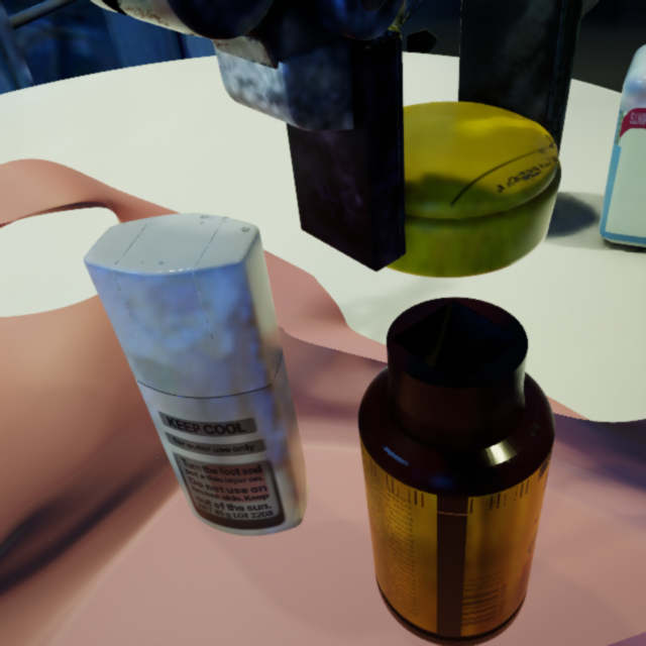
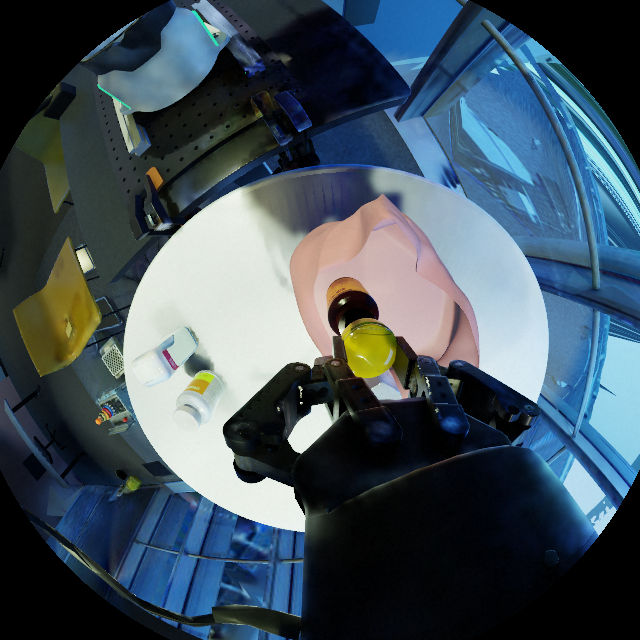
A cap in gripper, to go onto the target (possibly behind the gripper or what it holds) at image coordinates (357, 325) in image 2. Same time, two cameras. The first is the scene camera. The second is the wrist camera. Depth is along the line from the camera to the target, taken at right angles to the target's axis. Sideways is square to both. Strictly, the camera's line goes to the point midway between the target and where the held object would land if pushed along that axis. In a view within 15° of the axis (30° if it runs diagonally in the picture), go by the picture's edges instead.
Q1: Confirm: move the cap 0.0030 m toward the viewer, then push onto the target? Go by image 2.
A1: No. Swing the cap's back end 2.6° to the left and 3.3° away from the viewer, pivoting on its leading end. Then make that move, and slide it straight on.
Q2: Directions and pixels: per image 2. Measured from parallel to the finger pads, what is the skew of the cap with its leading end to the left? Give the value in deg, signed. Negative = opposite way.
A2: 0.6
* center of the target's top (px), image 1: (455, 338)
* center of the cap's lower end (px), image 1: (442, 213)
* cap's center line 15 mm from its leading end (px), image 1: (446, 143)
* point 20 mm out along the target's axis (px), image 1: (457, 266)
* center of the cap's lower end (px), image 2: (365, 345)
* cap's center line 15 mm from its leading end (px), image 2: (370, 353)
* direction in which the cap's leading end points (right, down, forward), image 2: [-0.01, -0.27, 0.96]
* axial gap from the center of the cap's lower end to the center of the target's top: 0.0325 m
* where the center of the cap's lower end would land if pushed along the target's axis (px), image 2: (359, 328)
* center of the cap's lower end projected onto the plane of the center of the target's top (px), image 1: (441, 338)
